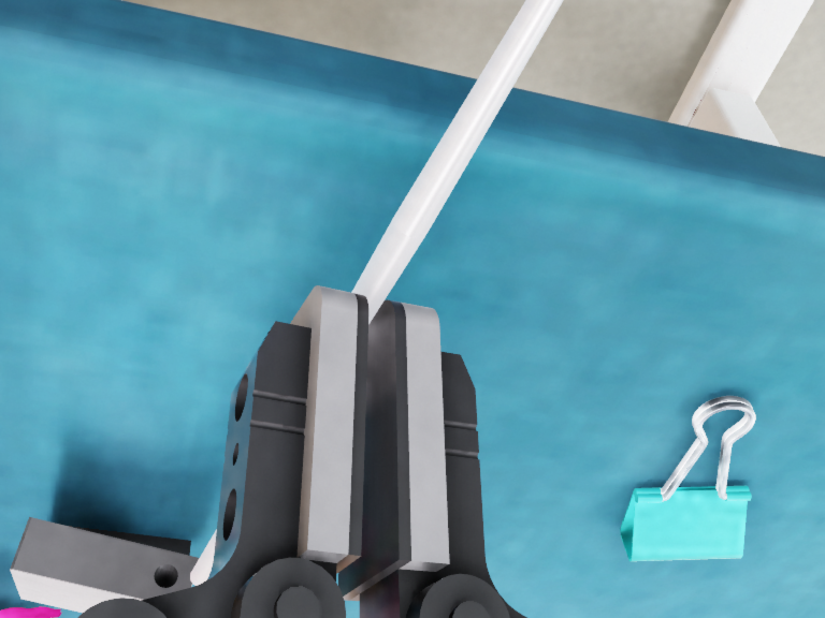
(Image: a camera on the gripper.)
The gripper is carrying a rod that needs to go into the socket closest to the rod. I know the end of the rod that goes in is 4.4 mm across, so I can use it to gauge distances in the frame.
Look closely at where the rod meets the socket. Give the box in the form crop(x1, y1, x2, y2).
crop(120, 468, 270, 618)
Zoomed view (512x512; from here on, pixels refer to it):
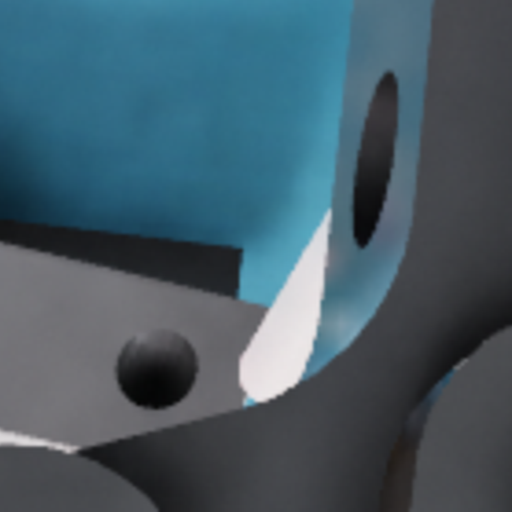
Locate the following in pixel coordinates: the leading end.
(271, 376)
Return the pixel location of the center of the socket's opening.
(156, 368)
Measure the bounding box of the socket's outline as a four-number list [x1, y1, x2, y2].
[116, 329, 197, 409]
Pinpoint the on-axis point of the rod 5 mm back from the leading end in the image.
(290, 345)
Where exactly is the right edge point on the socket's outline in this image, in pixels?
(197, 371)
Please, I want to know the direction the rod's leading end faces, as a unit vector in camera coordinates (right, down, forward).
[-0.39, 0.59, 0.71]
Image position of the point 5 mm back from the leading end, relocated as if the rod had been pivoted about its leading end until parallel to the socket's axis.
(278, 361)
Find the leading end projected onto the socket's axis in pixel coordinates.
(170, 327)
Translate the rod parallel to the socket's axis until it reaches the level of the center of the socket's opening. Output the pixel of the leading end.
(252, 415)
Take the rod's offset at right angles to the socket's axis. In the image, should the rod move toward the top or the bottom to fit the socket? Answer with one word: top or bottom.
top
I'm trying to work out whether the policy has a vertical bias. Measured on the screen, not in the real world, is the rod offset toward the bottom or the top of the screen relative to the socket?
Bottom
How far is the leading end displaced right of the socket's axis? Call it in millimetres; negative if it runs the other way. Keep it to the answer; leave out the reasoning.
6
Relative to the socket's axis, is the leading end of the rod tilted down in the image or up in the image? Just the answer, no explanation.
down
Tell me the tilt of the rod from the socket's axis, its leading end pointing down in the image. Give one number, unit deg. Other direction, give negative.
12
